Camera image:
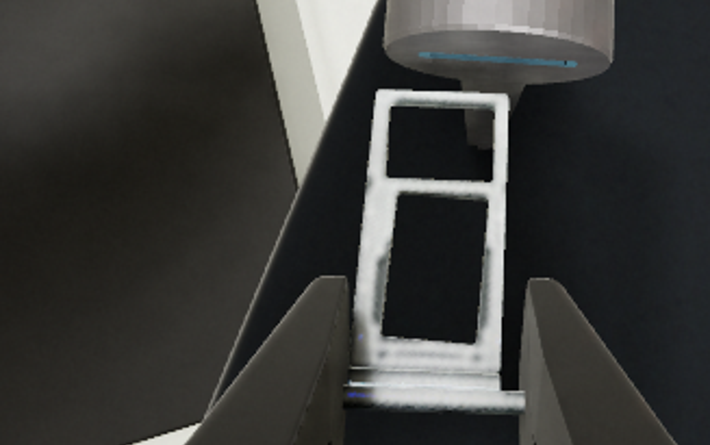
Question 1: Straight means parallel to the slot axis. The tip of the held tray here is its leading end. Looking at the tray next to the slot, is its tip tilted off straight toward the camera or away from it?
Its tip is tilted off away from the camera.
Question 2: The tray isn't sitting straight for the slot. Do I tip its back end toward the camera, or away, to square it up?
Away
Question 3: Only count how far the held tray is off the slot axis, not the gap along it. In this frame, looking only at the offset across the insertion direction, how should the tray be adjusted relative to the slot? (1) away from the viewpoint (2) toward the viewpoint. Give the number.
1
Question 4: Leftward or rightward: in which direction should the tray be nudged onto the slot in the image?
Rightward
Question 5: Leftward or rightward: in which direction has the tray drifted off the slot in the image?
Leftward
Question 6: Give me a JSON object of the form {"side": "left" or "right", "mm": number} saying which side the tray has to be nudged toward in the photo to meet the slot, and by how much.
{"side": "right", "mm": 6.0}
